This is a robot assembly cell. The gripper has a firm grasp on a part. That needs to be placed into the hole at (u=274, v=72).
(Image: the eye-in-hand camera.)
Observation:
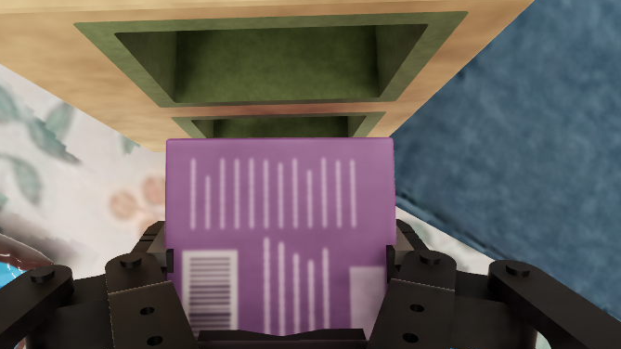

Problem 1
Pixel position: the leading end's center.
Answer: [278, 147]

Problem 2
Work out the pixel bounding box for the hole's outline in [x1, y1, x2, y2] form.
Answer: [112, 23, 429, 103]

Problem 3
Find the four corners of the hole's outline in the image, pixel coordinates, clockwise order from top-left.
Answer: [112, 32], [429, 23], [379, 97], [175, 103]

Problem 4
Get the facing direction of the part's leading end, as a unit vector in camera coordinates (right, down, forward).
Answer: [-0.01, -1.00, 0.09]

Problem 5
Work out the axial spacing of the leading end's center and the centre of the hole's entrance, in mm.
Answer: 12.9 mm

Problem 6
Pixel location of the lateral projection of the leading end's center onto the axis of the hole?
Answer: [275, 122]

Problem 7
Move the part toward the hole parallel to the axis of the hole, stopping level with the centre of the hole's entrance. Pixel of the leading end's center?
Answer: [277, 109]

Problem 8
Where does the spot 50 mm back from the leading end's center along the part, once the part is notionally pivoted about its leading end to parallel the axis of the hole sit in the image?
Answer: [281, 309]

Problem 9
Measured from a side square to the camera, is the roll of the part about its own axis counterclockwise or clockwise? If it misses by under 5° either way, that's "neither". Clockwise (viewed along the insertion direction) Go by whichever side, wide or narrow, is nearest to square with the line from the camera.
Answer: neither

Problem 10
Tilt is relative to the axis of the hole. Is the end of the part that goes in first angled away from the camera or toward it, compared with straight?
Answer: toward

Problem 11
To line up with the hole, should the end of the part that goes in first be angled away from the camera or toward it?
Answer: away

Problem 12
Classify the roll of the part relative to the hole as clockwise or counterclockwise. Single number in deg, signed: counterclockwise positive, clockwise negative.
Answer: -2

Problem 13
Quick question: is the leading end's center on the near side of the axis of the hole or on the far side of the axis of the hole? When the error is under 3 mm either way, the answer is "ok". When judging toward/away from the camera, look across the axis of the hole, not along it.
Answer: far side

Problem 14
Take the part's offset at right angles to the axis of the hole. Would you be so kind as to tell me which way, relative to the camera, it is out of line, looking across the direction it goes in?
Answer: Away from the camera
